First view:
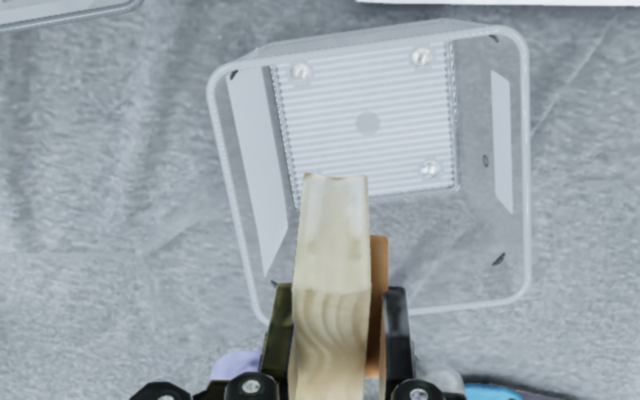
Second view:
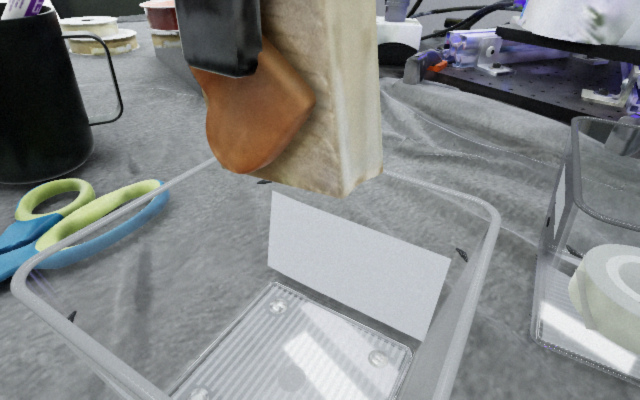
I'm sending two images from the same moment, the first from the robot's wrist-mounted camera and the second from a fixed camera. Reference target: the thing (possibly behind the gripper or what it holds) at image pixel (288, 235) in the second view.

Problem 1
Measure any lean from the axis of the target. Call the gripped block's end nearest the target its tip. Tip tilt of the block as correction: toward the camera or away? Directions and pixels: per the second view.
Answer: As correction, the tip should be tilted 9° away from the camera.
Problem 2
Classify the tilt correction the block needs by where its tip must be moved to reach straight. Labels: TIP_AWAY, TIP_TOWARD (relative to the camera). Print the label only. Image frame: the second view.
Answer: TIP_AWAY
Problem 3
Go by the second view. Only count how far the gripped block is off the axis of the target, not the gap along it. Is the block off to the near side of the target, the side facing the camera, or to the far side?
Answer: far
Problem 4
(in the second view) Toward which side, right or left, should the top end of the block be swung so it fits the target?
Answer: right
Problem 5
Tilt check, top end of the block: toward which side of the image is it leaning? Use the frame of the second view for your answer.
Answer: Left
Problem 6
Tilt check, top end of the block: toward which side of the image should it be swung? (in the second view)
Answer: Right
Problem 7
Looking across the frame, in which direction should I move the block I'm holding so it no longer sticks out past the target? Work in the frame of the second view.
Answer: To the left.
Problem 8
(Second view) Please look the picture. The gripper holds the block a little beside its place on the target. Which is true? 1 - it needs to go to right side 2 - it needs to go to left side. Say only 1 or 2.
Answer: 2
